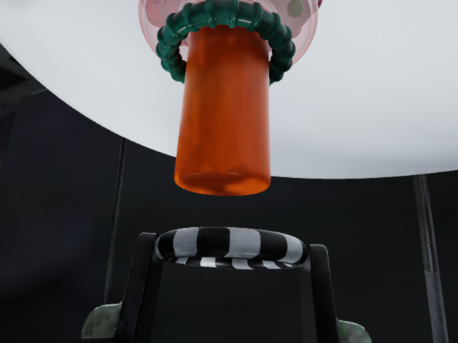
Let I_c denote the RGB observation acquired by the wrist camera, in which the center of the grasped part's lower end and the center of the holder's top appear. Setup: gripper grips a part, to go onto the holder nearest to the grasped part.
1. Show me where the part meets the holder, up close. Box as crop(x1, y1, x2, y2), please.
crop(110, 133, 320, 343)
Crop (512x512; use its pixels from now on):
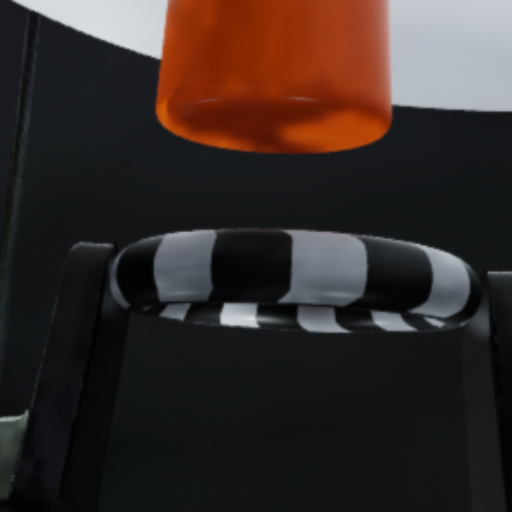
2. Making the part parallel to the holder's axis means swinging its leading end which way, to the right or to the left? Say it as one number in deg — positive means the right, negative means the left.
-1
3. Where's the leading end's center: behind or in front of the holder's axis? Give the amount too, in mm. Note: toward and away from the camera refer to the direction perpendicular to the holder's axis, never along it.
behind, 3.3 mm
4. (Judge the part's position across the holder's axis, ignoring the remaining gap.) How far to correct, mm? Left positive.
5.1 mm
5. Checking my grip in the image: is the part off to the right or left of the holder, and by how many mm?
Right, 5.1 mm
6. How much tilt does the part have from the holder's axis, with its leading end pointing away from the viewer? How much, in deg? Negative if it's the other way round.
4
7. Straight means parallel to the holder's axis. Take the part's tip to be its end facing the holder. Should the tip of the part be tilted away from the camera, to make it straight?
No
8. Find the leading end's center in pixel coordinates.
(297,257)
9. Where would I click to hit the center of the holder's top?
(273,134)
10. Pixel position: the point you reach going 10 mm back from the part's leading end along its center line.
(294,318)
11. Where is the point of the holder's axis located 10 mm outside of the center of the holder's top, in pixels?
(270,192)
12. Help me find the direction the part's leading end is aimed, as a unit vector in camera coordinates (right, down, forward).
[0.06, -0.93, 0.35]
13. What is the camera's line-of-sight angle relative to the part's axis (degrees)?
81°
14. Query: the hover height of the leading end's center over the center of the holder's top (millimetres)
20.4 mm
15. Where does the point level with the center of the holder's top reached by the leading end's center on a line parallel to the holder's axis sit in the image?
(302,140)
